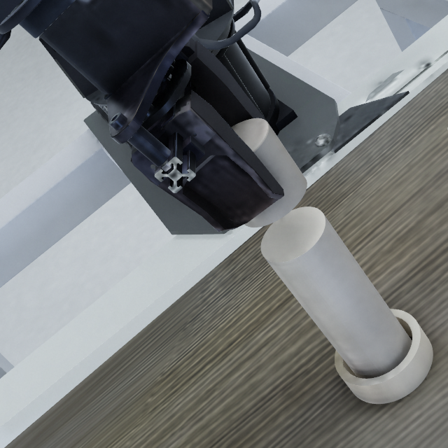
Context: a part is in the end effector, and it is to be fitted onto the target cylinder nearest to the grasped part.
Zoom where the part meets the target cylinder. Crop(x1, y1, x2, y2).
crop(220, 150, 360, 290)
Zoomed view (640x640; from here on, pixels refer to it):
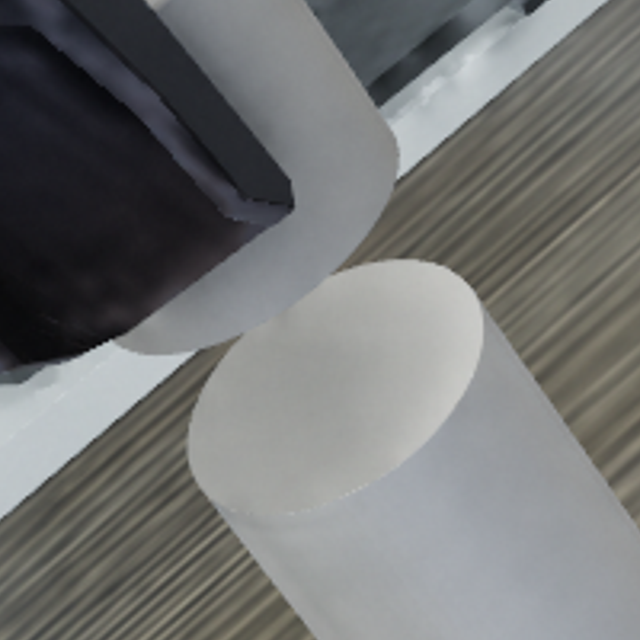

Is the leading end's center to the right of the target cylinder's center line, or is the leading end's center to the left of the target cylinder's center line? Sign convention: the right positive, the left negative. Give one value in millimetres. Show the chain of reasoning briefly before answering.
Leading end at (246, 230), target cylinder at (332, 384)
Gap along the axis ≈ 18.3 mm
Pushed straight on, it lands at (350, 372)
Its miss has a component of 21.1 px to the right
Scale that way ≈ 11.69 px/mm
Offset = 21.1 / 11.69 = 1.8 mm
Answer: 1.8

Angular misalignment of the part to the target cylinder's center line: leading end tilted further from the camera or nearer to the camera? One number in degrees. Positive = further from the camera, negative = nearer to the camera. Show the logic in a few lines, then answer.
Leading end at (246, 230)
10 mm back along its center line: (185, 144)
If it were straight, that would be at (187, 148)
The difference has a component of 5.2 px further from the camera
At about 6.59 px/mm, that's 5.2 / 6.59 = 0.8 mm
Its tail end leans asin(0.8 / 10) = 5° that way, so its leading end points nearer to the camera
Answer: -5

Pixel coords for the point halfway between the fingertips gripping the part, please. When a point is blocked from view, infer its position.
(160, 140)

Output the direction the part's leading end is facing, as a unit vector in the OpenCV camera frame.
[0.53, 0.70, 0.49]
